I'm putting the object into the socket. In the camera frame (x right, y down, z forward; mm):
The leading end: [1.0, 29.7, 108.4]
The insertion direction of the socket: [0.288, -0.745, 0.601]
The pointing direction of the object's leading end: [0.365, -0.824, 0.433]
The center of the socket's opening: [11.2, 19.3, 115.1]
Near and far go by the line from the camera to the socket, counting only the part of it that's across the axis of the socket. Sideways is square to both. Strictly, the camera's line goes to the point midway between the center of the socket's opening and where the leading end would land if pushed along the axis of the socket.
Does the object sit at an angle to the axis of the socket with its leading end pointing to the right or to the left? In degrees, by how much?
Right, 4.0°

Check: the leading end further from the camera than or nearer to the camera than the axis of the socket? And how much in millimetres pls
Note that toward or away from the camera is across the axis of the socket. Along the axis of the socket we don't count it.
Further, 1.8 mm

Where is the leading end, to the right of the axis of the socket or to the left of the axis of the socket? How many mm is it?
Left, 6.1 mm

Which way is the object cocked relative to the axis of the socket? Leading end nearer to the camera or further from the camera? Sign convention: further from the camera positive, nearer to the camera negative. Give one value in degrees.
-10.8
